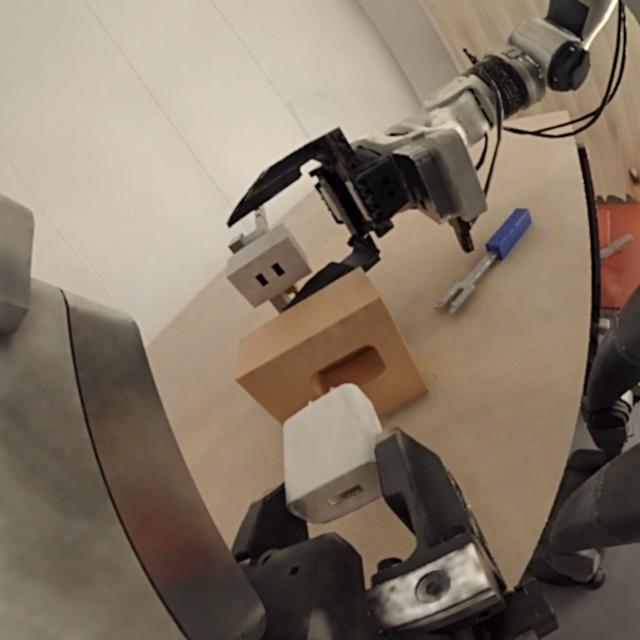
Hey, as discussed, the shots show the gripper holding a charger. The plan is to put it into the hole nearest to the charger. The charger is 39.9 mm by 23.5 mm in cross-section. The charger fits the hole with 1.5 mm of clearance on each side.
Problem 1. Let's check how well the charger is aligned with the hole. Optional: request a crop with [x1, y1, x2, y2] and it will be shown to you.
[190, 300, 460, 570]
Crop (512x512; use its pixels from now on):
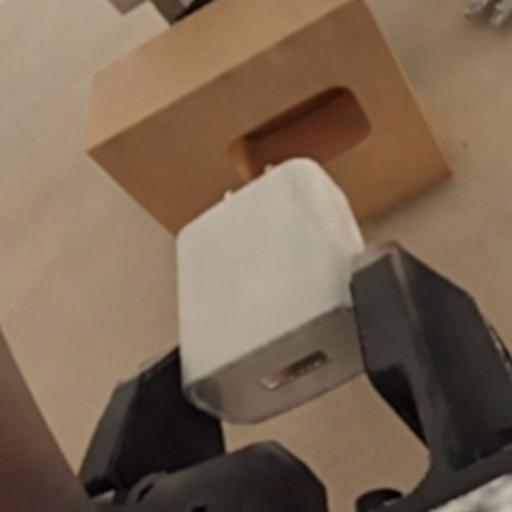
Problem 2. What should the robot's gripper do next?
Swing the charger's tail end 7° to the far side, pivoting on its leading end. Roll it 5° clockwise, as seen from its tail end. Move the charger 15.6 mm right and 10.4 mm to the far side. Then slide it straight in.
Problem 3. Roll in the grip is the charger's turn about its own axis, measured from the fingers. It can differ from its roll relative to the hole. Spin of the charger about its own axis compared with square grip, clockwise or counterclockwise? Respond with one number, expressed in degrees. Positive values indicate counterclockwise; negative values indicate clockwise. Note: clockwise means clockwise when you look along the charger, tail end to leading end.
4
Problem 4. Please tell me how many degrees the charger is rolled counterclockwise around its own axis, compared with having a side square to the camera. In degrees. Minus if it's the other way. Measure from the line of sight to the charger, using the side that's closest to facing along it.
27
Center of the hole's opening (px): [299, 141]
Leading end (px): [253, 183]
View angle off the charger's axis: 38°
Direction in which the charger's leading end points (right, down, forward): [-0.11, -0.39, 0.91]
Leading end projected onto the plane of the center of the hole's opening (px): [241, 129]
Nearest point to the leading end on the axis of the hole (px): [317, 194]
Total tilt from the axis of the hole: 7°
